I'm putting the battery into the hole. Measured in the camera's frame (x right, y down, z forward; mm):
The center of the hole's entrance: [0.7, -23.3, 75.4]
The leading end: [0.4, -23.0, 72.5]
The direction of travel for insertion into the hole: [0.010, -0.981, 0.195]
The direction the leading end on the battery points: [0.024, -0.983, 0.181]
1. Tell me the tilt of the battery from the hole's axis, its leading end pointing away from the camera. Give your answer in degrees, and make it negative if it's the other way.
-1
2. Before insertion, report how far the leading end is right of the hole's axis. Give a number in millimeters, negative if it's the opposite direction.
-0.3
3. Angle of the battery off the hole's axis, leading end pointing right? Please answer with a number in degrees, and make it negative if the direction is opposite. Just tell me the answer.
1
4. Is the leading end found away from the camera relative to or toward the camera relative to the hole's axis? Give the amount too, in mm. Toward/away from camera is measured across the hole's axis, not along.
Toward, 2.8 mm
